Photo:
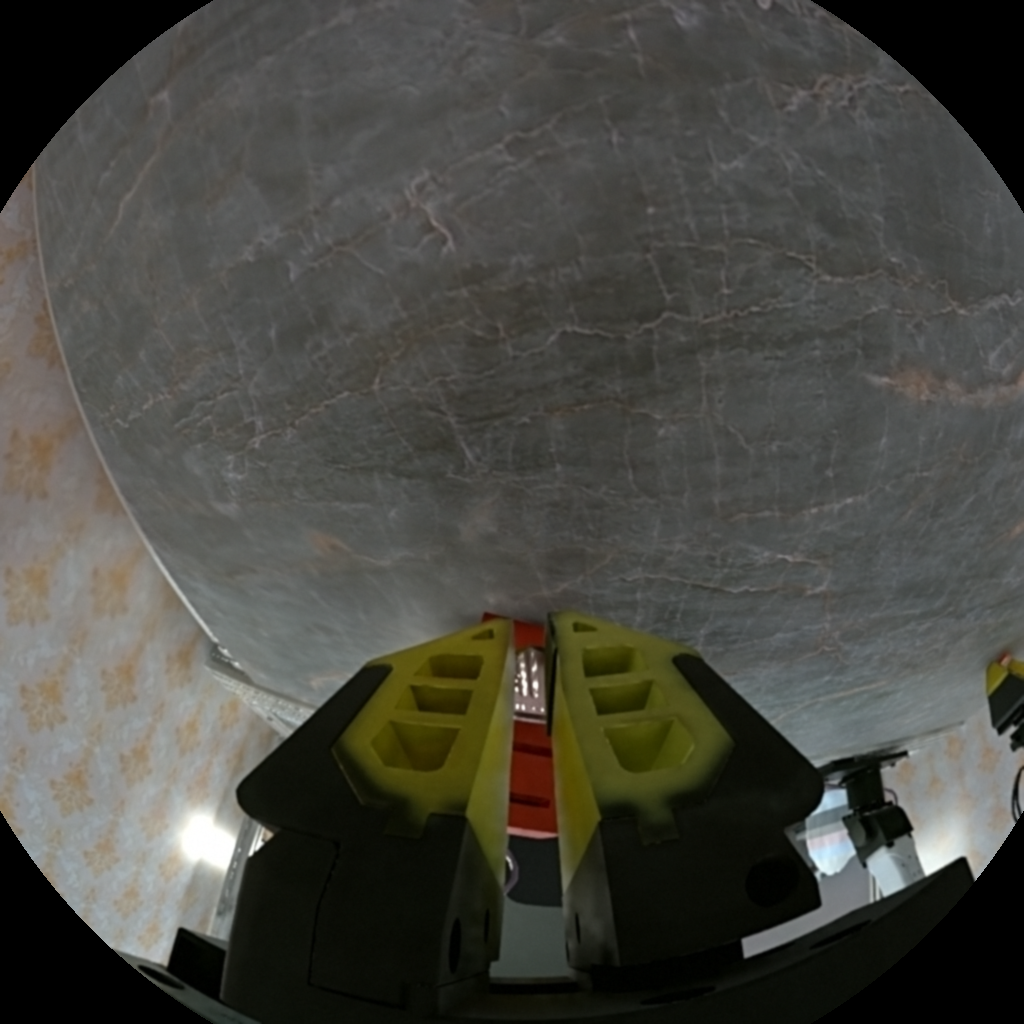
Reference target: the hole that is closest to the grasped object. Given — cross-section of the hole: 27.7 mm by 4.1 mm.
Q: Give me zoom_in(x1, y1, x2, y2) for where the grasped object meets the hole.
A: zoom_in(460, 560, 720, 820)
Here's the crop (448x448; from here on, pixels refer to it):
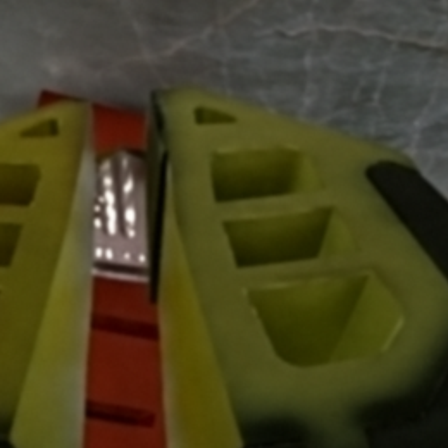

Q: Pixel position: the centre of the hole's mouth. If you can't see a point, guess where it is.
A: (108, 323)

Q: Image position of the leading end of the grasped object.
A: (127, 275)

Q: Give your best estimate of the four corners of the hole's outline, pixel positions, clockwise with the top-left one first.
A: (50, 302), (168, 326), (165, 342), (47, 318)

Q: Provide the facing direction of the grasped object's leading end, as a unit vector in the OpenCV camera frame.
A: [0.06, 0.76, 0.65]

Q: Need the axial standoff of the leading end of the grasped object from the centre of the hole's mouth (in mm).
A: 24.7 mm

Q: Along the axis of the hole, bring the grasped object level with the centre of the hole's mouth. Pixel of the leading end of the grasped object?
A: (100, 306)

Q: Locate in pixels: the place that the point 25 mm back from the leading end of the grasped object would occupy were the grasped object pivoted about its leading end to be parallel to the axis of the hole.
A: (165, 231)

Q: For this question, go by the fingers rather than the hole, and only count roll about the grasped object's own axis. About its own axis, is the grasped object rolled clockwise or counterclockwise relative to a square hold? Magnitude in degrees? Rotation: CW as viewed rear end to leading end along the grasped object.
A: clockwise, 10.5°

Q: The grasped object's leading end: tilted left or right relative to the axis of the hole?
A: right

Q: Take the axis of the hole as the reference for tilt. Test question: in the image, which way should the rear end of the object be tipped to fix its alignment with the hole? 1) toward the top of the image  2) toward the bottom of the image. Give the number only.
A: 2

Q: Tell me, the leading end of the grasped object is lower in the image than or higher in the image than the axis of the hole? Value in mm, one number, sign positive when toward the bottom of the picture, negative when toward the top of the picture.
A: -4.0

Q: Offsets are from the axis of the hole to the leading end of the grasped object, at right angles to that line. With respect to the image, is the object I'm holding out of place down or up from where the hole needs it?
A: up
